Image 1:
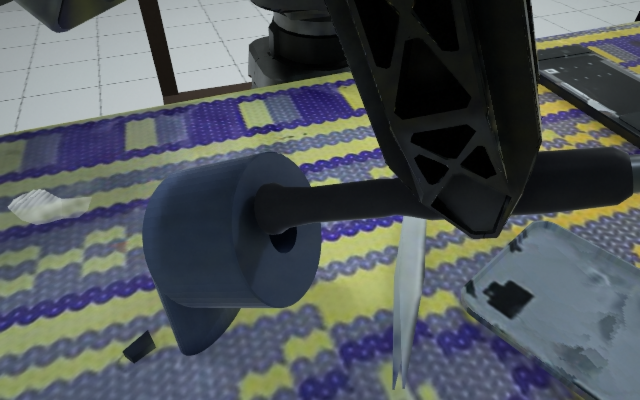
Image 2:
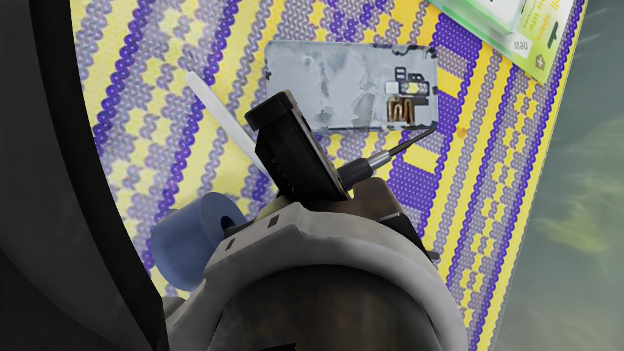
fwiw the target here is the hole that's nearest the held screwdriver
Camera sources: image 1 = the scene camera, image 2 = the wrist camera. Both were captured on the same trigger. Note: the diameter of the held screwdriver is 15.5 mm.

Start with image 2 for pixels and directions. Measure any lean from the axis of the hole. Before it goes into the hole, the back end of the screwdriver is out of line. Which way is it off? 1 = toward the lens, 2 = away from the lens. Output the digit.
2

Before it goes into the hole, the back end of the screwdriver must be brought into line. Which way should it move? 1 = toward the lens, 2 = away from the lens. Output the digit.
1

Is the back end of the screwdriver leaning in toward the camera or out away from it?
away

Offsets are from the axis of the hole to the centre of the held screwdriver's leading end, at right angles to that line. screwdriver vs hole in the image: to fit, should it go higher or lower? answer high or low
high

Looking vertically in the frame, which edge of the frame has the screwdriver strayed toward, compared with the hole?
The bottom edge

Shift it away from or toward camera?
Away

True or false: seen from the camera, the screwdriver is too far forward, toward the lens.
True
